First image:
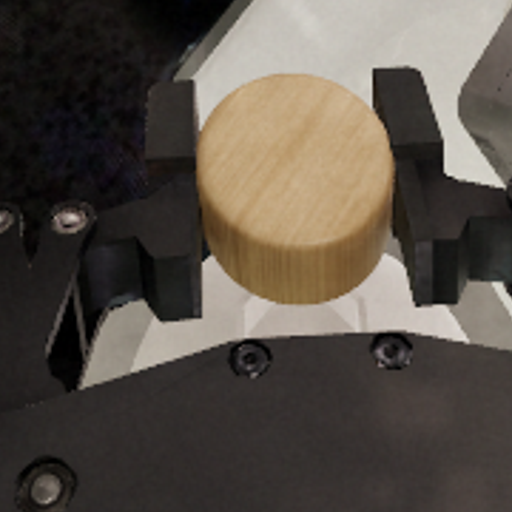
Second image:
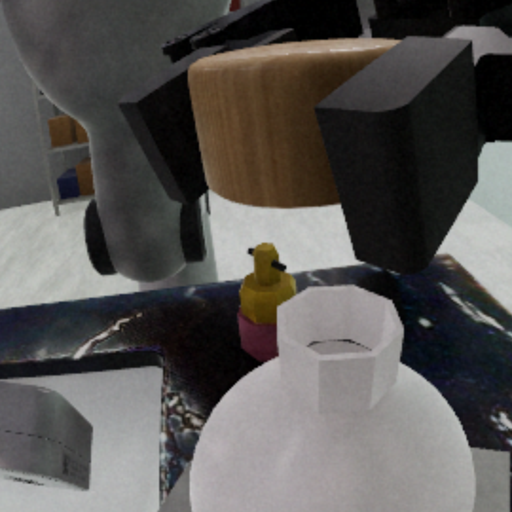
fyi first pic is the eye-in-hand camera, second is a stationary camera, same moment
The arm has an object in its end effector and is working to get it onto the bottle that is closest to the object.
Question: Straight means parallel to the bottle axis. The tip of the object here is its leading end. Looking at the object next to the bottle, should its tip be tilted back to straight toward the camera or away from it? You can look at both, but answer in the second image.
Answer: Its tip should be tilted back toward the camera.
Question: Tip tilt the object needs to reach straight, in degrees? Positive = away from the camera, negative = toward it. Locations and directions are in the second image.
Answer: -4°
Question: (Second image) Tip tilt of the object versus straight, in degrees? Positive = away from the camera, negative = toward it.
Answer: +4°
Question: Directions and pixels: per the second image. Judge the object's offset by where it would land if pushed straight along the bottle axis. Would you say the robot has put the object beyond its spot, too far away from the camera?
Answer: No
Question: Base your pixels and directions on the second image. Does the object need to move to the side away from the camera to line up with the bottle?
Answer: Yes
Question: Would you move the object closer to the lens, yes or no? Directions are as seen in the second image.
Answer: No
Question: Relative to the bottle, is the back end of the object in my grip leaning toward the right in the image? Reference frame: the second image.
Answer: No
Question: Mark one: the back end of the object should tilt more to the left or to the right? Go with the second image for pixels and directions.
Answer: right
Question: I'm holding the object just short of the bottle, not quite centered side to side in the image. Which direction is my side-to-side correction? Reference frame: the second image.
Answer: Rightward.
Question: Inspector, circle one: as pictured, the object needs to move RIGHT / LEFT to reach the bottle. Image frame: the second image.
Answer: Right
